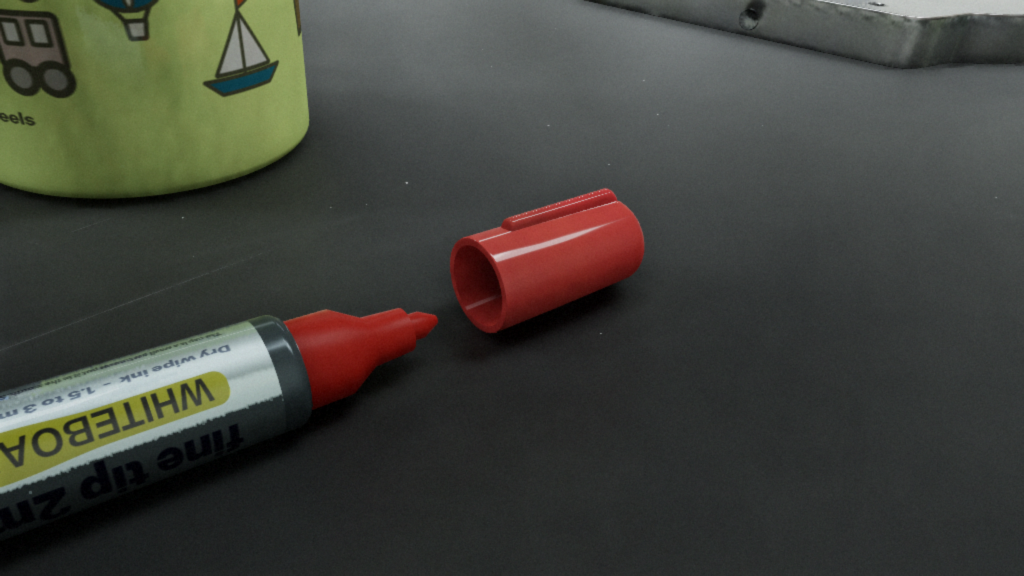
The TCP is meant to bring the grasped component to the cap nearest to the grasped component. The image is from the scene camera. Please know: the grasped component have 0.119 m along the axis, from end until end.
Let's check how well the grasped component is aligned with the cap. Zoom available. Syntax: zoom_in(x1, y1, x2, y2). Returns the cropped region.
zoom_in(200, 110, 580, 490)
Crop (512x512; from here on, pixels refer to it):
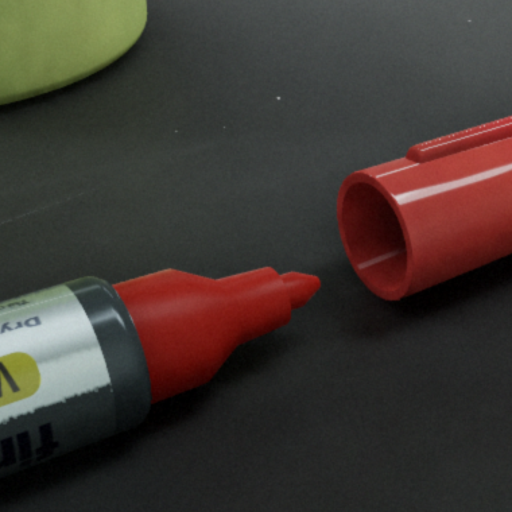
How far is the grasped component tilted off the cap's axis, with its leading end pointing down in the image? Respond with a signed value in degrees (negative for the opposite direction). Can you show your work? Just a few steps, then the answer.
Leading end at (319, 281)
30 mm back along its center line: (88, 359)
If it were straight, that would be at (90, 365)
The difference has a component of 6.5 px up in the image
At about 8.95 px/mm, that's 6.5 / 8.95 = 0.7 mm
Its rear end leans asin(0.7 / 30) = 1° that way, so its leading end points down in the image
=> 1
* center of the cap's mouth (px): (372, 237)
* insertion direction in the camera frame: [0.80, -0.29, 0.53]
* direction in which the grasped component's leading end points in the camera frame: [0.80, -0.27, 0.53]
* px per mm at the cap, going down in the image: 7.5
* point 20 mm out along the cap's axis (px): (238, 284)
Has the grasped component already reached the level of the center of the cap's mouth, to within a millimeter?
no
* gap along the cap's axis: 9.7 mm
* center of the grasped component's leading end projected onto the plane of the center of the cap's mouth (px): (381, 258)
